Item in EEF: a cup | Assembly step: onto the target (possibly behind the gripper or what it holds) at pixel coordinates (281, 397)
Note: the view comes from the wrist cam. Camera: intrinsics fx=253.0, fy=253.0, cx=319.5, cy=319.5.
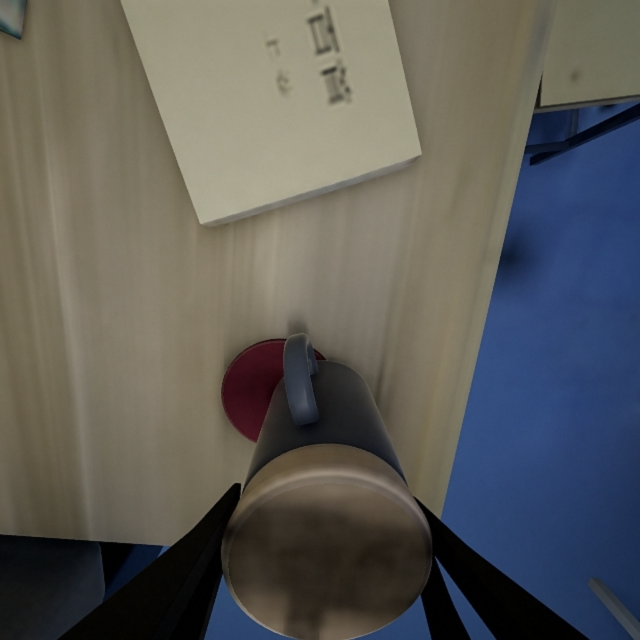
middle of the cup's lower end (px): [322, 408]
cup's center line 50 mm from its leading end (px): [324, 455]
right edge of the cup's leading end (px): [373, 413]
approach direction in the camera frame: [-0.01, -0.21, 0.98]
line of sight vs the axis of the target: 30°
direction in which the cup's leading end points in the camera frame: [-0.02, -0.21, 0.98]
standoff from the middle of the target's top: 2 mm
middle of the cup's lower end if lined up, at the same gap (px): [280, 398]
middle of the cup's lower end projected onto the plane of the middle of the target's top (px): [322, 407]

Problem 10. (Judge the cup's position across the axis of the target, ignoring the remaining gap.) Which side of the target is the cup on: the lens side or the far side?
the far side

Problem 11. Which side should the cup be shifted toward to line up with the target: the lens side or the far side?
the lens side

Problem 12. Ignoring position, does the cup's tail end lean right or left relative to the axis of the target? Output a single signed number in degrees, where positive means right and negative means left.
0

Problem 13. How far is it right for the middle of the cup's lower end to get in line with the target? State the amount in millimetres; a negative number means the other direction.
-33

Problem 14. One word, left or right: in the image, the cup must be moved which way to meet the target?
left
